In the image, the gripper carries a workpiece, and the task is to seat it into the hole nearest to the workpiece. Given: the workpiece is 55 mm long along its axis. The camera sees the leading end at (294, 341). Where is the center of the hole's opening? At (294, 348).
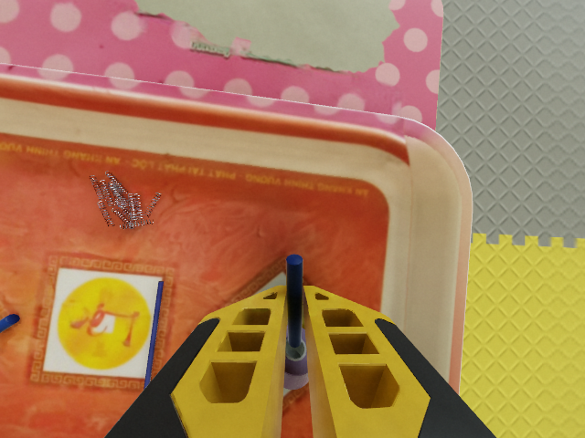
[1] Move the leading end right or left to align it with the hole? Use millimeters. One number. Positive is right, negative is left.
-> +0.8
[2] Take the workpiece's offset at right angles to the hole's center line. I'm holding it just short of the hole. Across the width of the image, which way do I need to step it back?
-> To the right.
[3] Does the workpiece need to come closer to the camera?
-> Yes.
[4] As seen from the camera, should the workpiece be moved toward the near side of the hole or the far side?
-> near
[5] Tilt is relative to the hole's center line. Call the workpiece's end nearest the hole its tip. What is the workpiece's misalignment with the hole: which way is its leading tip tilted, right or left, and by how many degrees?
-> Right, 7 degrees
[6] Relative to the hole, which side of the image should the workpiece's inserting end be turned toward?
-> Left
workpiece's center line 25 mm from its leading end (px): (294, 309)
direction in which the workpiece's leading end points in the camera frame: [0.01, 0.88, 0.48]
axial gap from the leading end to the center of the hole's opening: 1.6 mm
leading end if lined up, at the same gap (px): (295, 346)
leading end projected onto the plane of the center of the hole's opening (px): (294, 343)
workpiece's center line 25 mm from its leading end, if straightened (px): (301, 309)
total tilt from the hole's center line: 8 degrees
